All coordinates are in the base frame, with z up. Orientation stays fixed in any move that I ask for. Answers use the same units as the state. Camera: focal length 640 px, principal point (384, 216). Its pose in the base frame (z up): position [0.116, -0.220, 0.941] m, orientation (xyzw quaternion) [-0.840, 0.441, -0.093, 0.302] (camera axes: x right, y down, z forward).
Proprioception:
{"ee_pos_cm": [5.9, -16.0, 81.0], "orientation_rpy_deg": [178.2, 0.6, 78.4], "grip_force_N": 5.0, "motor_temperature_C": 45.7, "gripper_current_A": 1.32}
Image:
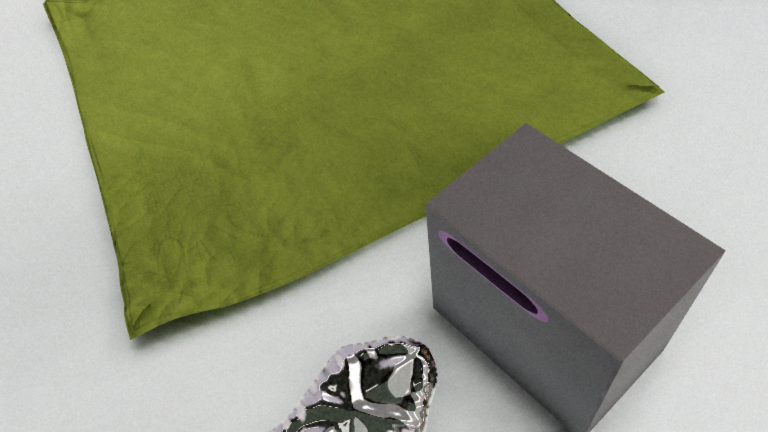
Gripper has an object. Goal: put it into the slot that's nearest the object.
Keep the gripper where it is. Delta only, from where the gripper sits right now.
[0.0, 0.0, 0.0]

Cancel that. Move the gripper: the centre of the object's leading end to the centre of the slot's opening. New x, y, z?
[8.1, -16.2, 81.1]
